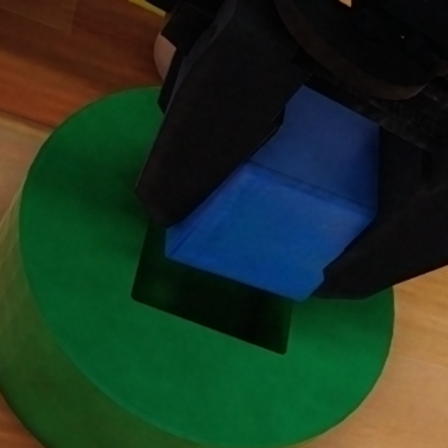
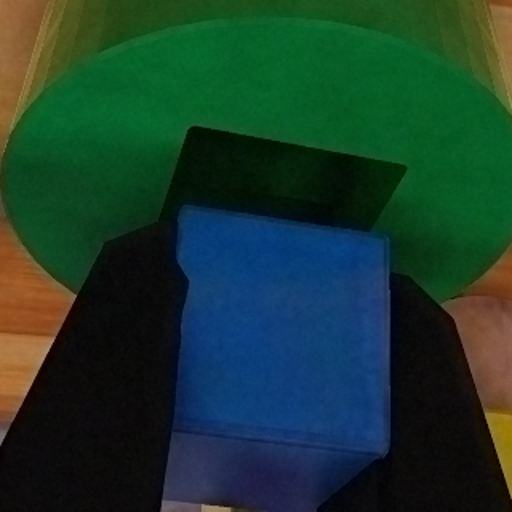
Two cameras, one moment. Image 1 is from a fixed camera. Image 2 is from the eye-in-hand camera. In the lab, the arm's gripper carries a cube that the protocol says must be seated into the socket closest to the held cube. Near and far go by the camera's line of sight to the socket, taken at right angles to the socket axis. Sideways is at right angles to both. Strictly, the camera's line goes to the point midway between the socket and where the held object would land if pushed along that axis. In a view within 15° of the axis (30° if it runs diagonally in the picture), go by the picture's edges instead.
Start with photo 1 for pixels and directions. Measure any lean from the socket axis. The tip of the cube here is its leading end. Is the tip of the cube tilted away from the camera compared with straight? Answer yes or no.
no
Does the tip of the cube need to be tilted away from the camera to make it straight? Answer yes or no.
yes
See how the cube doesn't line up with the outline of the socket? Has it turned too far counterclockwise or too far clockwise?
counterclockwise
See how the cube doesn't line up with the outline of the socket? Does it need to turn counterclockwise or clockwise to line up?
clockwise
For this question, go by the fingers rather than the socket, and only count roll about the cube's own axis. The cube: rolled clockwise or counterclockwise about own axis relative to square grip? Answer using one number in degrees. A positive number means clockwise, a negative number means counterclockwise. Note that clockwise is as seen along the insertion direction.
-6
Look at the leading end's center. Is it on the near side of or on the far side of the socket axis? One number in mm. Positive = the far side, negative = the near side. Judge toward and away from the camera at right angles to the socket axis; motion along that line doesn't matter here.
3.7
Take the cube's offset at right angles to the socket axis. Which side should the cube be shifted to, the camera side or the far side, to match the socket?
The camera side, 3.7 mm.
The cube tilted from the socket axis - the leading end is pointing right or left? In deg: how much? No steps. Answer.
left, 1 deg
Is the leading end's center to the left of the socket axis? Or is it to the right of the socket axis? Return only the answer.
left
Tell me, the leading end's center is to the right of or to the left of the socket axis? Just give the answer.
left
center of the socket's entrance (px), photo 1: (224, 254)
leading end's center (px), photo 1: (235, 216)
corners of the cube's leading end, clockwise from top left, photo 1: (170, 129), (297, 179), (301, 305), (162, 259)
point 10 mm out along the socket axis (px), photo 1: (247, 228)
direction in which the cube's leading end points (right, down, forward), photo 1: [-0.56, 0.50, 0.66]
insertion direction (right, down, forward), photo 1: [-0.50, 0.45, 0.74]
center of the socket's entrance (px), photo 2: (269, 216)
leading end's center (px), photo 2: (269, 270)
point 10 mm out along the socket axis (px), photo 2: (269, 275)
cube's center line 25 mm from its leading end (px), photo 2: (252, 446)
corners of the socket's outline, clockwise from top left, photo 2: (189, 124), (409, 165), (333, 290), (144, 262)
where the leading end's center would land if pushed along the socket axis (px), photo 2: (269, 235)
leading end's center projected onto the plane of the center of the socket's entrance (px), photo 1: (222, 231)
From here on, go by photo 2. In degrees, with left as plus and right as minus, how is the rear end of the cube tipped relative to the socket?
+5°
